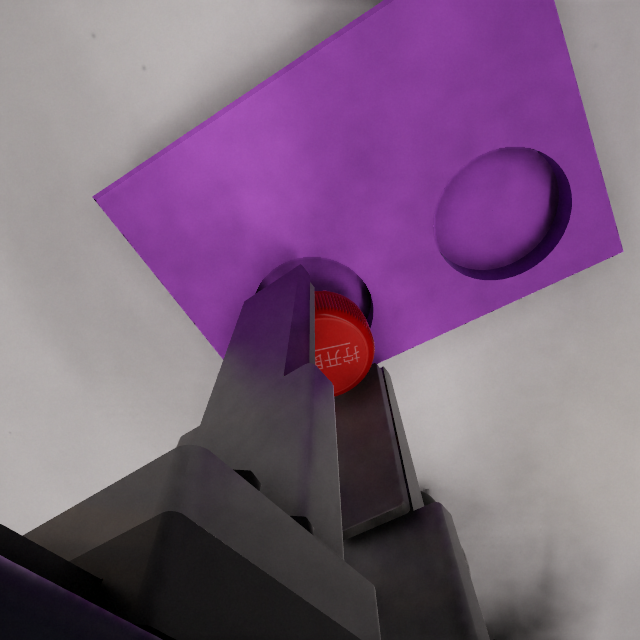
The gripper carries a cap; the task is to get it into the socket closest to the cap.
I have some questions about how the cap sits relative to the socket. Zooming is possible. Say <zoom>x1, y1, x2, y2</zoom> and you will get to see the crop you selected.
<zoom>190, 180, 440, 430</zoom>
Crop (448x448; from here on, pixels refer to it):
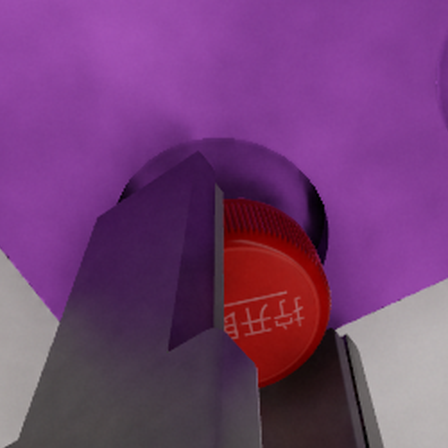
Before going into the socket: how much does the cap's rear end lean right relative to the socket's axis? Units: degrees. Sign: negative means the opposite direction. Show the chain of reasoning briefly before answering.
Leading end at (229, 279)
10 mm back along its center line: (236, 311)
If it were straight, that would be at (227, 312)
The difference has a component of 8.5 px right
At about 6.48 px/mm, that's 8.5 / 6.48 = 1.3 mm
Its rear end leans asin(1.3 / 10) = 7° that way, so its leading end points left
Final answer: 7
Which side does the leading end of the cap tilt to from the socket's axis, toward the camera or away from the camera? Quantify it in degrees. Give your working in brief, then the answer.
Leading end at (229, 279)
10 mm back along its center line: (236, 311)
If it were straight, that would be at (227, 312)
The difference has a component of 1.4 px toward the camera
At about 5.46 px/mm, that's 1.4 / 5.46 = 0.3 mm
Its rear end leans asin(0.3 / 10) = 2° that way, so its leading end points away from the camera
Final answer: Away, 2 degrees
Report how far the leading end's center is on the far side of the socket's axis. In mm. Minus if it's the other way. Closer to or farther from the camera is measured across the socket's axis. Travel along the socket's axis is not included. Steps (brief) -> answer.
Leading end at (229, 279), socket at (220, 239)
Gap along the axis ≈ 2.1 mm
Pushed straight in, it lands at (229, 273)
Its miss has a component of 33.1 px away from the camera
Scale that way ≈ 5.28 px/mm
Offset = 33.1 / 5.28 = 6.3 mm
Final answer: 6.3
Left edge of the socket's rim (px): (112, 234)
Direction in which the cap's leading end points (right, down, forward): [-0.12, -0.46, 0.88]
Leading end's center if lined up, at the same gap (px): (219, 245)
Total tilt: 8 degrees
